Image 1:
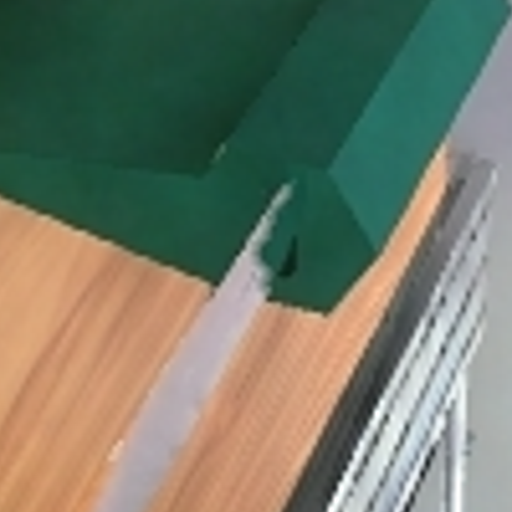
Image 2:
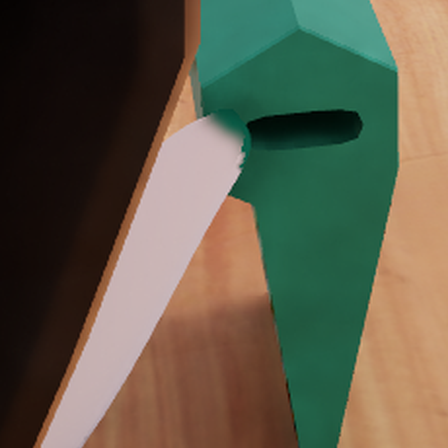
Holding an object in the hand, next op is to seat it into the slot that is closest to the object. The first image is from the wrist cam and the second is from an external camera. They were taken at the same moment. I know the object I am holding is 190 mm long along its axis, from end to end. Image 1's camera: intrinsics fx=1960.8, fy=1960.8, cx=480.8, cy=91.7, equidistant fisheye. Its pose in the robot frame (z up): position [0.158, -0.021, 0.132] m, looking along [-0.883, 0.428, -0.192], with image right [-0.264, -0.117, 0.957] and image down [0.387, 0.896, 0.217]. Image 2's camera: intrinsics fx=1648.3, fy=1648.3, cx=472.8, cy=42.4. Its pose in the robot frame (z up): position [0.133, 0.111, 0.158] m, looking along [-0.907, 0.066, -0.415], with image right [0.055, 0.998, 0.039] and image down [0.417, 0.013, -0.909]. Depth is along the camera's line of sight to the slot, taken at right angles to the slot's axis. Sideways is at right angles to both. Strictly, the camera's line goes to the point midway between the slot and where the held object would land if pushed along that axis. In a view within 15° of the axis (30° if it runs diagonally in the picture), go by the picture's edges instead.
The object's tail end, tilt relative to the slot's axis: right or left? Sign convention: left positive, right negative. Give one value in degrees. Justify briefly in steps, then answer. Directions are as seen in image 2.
Leading end at (227, 112)
30 mm back along its center line: (162, 209)
If it were straight, that would be at (252, 244)
The difference has a component of 79.0 px left
At about 9.93 px/mm, that's 79.0 / 9.93 = 8.0 mm
Its tail end leans asin(8.0 / 30) = 15° that way, so its leading end points right
Answer: 15
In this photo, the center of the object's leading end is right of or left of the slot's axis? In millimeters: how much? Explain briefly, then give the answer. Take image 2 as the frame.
Leading end at (227, 112), slot at (303, 130)
Gap along the axis ≈ 1.8 mm
Pushed straight in, it lands at (225, 105)
Its miss has a component of 69.4 px left
Scale that way ≈ 8.33 px/mm
Offset = 69.4 / 8.33 = 8.3 mm
Answer: left, 8.3 mm
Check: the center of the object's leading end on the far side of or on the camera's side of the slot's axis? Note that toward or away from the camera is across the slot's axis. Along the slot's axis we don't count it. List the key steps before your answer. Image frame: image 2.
Image 2: leading end at (227, 112), slot at (303, 130)
Image 1: leading end at (303, 191), slot at (277, 233)
Let g be the gap along the axis, d the offset away from image 2's camera, and s the offset to the right in image 2
s ≈ -8.3 mm
In image 2 it looks -4.4 mm out along the axis: 0.48 g + 0.88 d + 0.04 s = -4.4
In image 1 it looks -6.1 mm out along the axis: 0.69 g + 0.41 d + 0.6 s = -6.1
Solving: g = 1.7 mm, d = -5.5 mm
Answer: camera's side
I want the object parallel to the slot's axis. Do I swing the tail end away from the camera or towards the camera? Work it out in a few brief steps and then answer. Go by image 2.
Leading end at (227, 112)
30 mm back along its center line: (162, 209)
If it were straight, that would be at (252, 244)
The difference has a component of 46.7 px towards the camera
At about 8.41 px/mm, that's 46.7 / 8.41 = 5.6 mm
Its tail end leans asin(5.6 / 30) = 11° that way, so its leading end points away from the camera
Answer: away
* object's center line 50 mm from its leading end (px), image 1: (202, 359)
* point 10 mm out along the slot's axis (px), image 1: (248, 281)
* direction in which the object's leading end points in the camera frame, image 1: [0.12, -0.29, 0.95]
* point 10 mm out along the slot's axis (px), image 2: (313, 169)
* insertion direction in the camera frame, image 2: [-0.22, -0.41, 0.88]
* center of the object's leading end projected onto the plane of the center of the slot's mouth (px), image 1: (308, 183)
